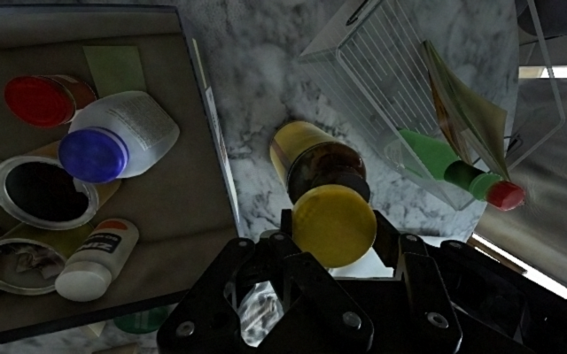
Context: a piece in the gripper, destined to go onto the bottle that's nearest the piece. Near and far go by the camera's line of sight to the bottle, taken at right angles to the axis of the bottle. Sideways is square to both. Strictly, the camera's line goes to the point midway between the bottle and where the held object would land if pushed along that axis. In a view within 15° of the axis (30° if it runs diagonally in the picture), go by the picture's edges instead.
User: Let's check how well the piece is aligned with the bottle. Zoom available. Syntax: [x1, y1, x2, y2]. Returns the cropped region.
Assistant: [240, 130, 420, 310]
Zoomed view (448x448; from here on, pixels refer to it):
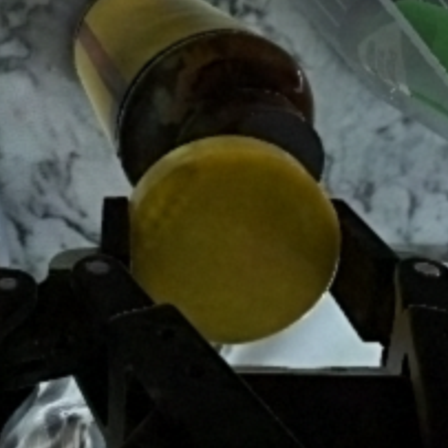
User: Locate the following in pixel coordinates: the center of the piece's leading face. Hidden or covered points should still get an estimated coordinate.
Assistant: (222, 229)
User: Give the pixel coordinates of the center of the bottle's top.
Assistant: (258, 178)
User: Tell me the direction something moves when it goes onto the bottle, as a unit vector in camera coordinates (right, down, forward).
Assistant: [-0.21, -0.41, 0.89]
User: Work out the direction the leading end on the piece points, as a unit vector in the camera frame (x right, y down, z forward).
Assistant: [0.03, -0.28, 0.96]
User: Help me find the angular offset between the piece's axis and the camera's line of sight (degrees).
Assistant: 29.1°
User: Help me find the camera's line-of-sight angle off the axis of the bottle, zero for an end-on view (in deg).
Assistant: 40.7°
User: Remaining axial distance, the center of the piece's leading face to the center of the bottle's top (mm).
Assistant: 30.5 mm
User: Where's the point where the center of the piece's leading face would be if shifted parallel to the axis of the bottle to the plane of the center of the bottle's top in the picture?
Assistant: (186, 175)
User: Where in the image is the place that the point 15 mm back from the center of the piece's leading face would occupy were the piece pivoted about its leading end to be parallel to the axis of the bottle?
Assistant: (244, 263)
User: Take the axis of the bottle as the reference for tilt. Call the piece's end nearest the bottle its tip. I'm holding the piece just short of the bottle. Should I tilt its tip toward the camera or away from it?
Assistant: Toward the camera.
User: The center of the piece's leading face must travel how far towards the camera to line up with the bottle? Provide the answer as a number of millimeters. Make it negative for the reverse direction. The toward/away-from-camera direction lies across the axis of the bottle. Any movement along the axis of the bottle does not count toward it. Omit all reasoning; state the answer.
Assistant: -18.9
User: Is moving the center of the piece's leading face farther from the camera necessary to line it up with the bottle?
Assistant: Yes
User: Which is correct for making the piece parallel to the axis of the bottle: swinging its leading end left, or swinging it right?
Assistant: Left
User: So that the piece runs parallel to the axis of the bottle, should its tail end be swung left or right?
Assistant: Right
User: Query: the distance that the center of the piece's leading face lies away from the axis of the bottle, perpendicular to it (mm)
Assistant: 26.5 mm
